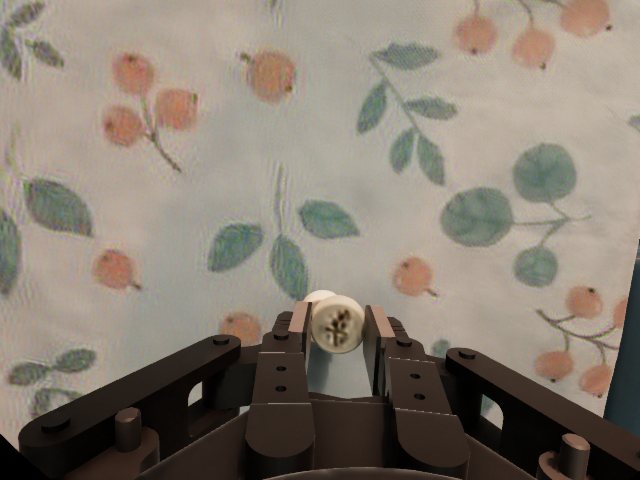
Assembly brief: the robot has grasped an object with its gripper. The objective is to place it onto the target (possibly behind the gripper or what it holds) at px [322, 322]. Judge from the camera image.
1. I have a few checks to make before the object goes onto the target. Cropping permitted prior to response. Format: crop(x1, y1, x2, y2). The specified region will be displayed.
crop(290, 250, 420, 380)
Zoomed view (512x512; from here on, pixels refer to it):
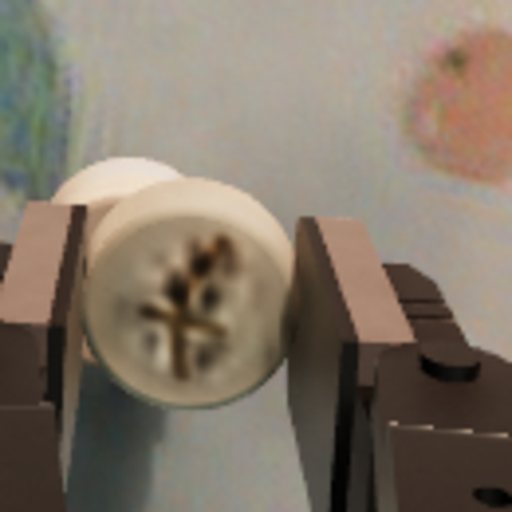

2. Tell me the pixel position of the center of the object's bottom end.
(188, 275)

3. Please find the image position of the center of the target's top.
(127, 286)

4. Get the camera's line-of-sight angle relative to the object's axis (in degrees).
22°

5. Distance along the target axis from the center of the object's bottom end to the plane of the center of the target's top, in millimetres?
14 mm

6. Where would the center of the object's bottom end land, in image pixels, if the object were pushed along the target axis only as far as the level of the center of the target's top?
(189, 237)

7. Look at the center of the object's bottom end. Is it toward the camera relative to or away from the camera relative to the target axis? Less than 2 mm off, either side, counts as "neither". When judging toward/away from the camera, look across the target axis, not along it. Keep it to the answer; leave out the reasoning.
toward

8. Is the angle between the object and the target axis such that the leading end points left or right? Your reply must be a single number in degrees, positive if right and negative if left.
-1

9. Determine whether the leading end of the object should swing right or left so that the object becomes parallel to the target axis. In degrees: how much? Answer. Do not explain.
right, 1°

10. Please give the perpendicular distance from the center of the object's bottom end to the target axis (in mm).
10 mm

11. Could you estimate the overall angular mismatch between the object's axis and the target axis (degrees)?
3°
